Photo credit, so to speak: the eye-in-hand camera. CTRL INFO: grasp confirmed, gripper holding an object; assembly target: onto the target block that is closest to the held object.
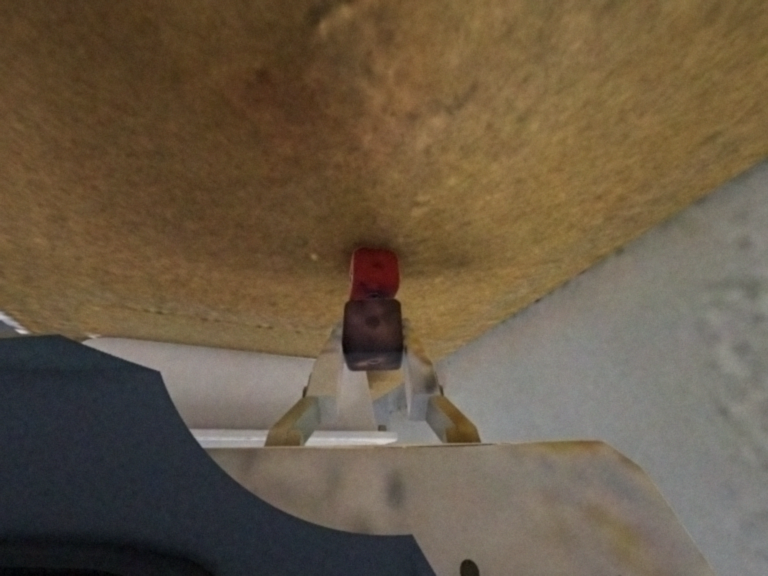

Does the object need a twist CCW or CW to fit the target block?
It needs a 12° twist CW.
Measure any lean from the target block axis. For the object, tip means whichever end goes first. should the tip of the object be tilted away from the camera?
no
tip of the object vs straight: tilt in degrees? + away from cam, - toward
+3°
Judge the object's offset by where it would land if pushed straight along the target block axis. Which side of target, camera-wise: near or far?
Near.
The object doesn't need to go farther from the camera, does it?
Yes, it does.
